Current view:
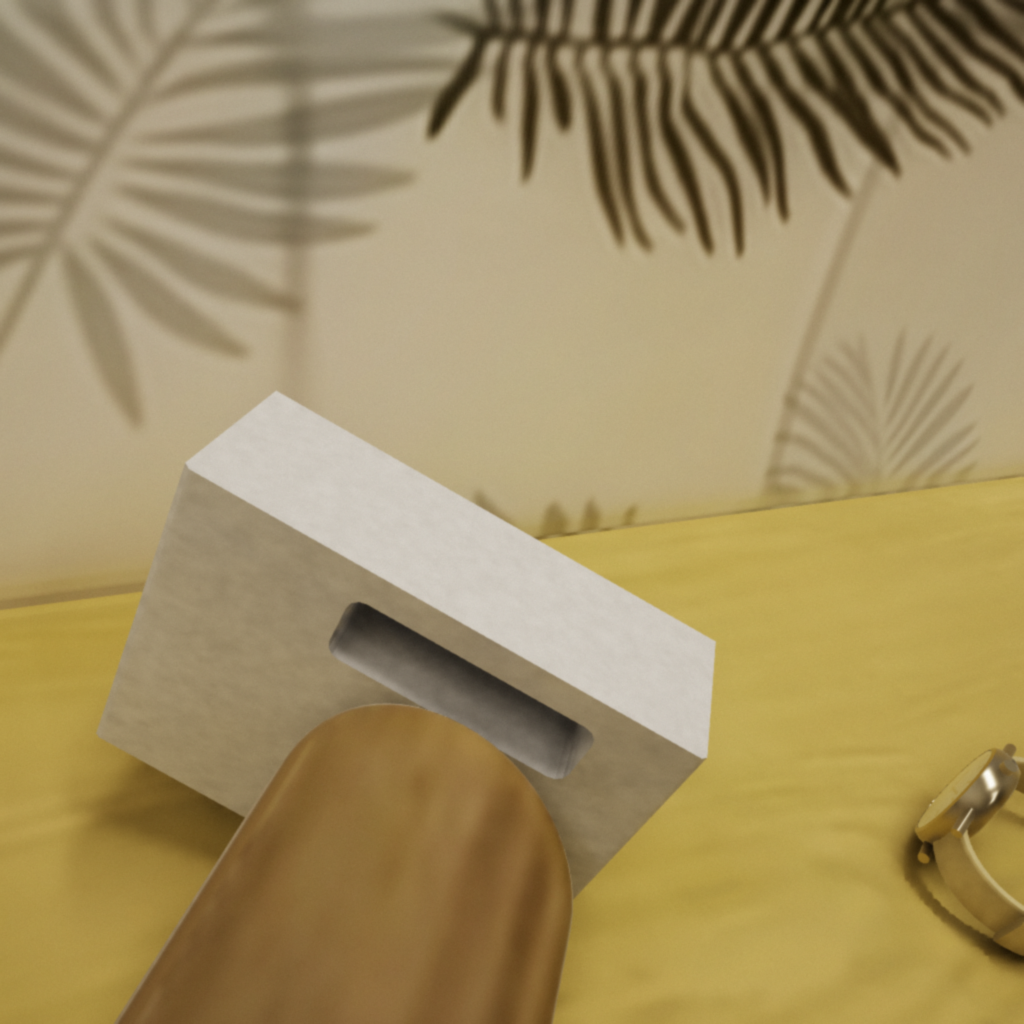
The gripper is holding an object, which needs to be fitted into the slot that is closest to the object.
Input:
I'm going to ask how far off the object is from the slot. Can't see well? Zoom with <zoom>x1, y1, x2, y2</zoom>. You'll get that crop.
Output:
<zoom>140, 424, 740, 1024</zoom>
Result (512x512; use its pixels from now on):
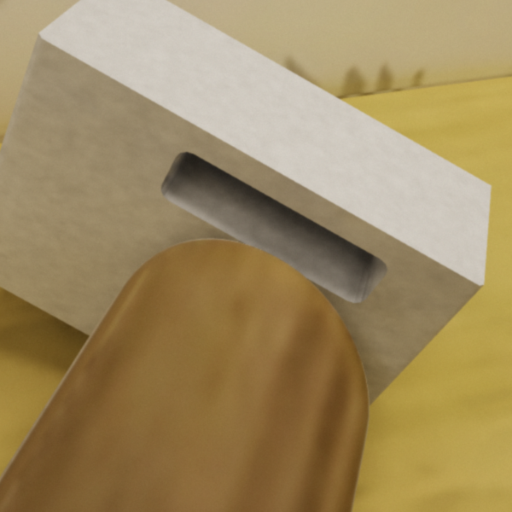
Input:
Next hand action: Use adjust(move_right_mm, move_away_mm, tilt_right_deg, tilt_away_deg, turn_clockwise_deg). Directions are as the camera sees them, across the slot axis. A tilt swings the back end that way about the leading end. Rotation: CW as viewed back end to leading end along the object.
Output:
adjust(-4.1, -2.4, 0, 2, -6)
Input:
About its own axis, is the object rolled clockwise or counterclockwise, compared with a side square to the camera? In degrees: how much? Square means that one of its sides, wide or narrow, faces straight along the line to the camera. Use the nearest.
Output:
clockwise, 15 degrees
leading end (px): (273, 278)
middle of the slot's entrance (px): (272, 229)
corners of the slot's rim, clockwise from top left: (180, 146), (392, 266), (359, 307), (156, 194)
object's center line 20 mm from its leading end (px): (243, 353)
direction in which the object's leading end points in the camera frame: [0.22, -0.45, 0.86]
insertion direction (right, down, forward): [0.23, -0.47, 0.85]
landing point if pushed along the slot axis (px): (287, 244)
